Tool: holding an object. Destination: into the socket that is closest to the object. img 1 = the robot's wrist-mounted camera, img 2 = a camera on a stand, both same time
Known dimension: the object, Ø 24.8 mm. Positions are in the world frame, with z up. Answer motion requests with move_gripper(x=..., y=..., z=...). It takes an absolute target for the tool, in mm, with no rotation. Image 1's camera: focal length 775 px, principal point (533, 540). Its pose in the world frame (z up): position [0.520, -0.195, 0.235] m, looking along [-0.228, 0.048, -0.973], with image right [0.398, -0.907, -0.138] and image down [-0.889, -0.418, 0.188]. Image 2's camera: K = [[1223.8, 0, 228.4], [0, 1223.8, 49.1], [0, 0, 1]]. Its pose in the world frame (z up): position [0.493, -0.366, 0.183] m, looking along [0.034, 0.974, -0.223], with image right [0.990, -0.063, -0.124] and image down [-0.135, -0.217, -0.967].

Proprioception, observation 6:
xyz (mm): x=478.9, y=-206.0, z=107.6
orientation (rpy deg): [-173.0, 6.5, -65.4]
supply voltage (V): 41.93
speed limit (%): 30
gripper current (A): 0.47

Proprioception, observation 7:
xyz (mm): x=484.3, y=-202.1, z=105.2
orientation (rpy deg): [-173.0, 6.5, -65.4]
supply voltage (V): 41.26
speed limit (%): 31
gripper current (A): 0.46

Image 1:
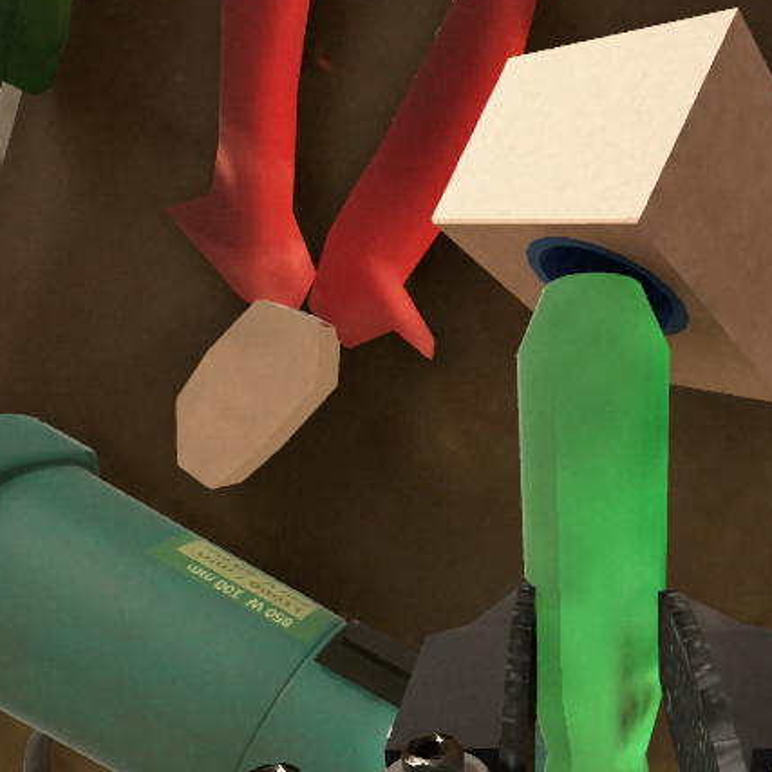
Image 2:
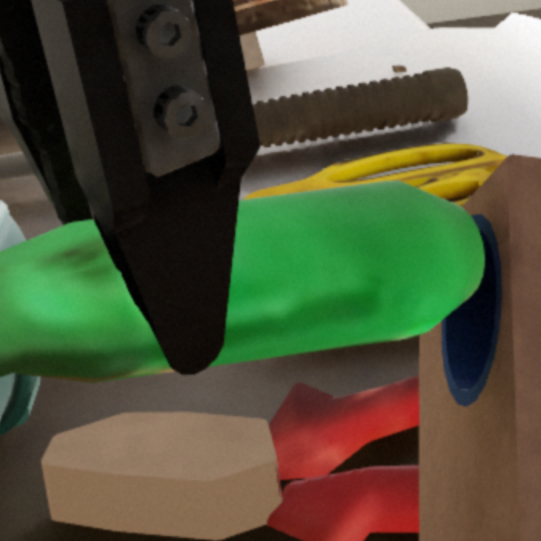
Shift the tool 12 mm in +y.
move_gripper(x=484.3, y=-190.1, z=105.2)

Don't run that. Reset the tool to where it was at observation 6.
move_gripper(x=478.9, y=-206.0, z=107.6)
